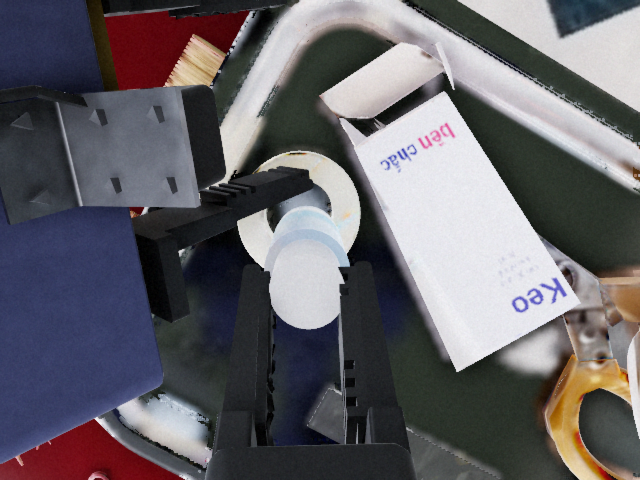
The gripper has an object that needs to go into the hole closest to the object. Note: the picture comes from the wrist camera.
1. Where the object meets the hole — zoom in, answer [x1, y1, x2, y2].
[230, 160, 410, 340]
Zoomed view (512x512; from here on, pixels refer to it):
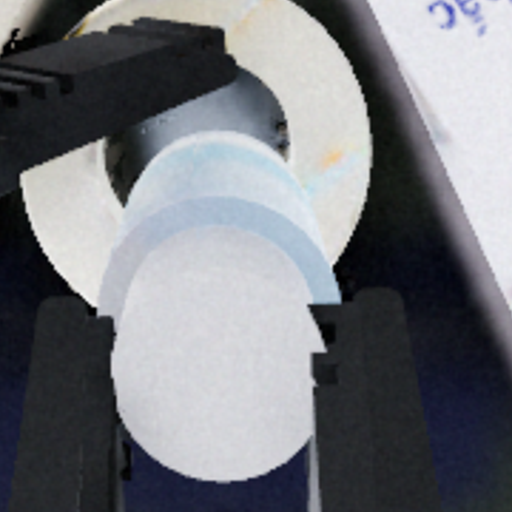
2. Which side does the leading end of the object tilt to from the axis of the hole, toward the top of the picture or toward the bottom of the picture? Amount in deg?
up, 0.2°
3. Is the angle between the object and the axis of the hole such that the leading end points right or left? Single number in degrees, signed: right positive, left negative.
0.5
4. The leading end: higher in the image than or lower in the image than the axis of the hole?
lower
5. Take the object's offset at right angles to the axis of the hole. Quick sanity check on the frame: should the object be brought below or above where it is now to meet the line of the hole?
Above
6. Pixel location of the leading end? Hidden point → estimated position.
(219, 217)
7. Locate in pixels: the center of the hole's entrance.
(195, 158)
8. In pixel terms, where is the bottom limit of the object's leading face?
(219, 305)
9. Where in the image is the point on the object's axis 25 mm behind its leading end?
(219, 250)
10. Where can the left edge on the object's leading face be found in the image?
(130, 218)
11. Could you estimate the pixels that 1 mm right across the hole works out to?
7.4
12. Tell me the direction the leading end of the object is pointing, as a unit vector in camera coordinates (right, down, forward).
[-0.02, -0.14, 0.99]
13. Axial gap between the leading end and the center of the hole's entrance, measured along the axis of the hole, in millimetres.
Can't tell exactly when looking along the axis: about 19 to 46 mm. A side view would help.
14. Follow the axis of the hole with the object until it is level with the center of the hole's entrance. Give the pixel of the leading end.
(218, 189)
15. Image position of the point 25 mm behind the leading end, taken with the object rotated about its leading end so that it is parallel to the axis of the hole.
(221, 249)
